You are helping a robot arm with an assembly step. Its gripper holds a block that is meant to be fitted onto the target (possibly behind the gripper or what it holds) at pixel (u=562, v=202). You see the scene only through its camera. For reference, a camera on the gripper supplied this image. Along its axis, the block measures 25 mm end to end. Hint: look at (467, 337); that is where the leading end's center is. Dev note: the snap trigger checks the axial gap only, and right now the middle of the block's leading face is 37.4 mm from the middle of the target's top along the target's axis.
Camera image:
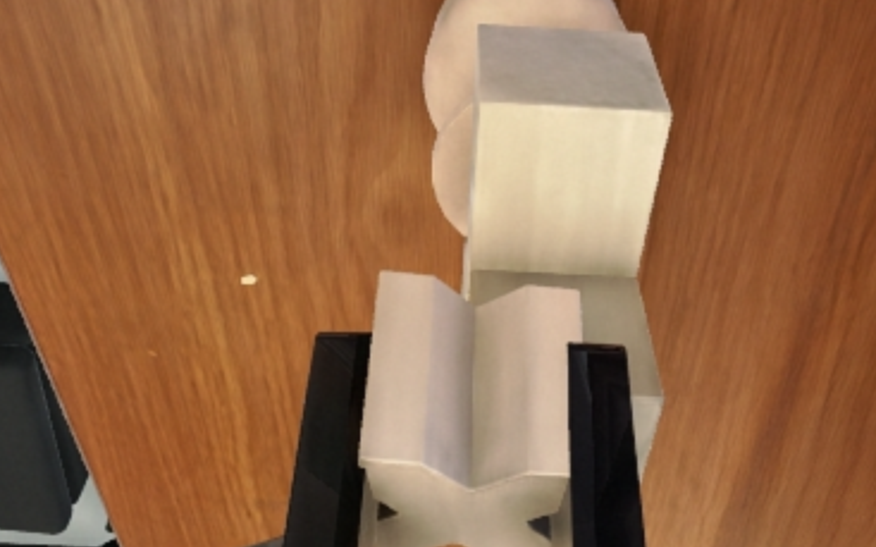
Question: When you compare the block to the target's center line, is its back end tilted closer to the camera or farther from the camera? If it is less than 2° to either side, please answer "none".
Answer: farther
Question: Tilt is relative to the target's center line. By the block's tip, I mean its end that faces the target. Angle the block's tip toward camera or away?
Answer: away
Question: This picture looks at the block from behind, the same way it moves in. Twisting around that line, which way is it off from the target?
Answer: Clockwise.
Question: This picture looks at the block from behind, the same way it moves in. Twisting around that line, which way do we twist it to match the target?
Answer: Counterclockwise.
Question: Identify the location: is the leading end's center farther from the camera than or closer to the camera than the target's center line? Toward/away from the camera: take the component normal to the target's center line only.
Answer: closer
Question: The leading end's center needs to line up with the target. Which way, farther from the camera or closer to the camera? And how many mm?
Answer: farther, 5.7 mm
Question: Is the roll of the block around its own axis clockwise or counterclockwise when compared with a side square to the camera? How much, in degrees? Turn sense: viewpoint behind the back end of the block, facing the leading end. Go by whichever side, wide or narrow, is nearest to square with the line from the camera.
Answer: clockwise, 6°
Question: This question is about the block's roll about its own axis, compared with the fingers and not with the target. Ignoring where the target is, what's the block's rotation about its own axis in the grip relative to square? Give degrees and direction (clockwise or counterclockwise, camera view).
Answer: 5° clockwise
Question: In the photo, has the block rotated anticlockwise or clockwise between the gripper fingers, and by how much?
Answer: It has rotated 5° clockwise between the fingers.
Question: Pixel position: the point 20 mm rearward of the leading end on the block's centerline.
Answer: (463, 479)
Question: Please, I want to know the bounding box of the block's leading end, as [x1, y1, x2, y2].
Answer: [369, 268, 581, 395]
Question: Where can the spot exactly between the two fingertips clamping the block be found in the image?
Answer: (467, 380)
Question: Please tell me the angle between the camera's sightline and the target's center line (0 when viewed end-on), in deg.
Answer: 35°
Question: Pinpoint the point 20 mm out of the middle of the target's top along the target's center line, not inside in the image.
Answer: (570, 281)
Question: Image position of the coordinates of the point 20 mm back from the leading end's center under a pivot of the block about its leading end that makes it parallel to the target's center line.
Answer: (463, 459)
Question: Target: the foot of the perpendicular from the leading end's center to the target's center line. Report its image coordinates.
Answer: (579, 365)
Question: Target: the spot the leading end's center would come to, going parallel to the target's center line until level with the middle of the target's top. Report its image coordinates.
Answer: (472, 176)
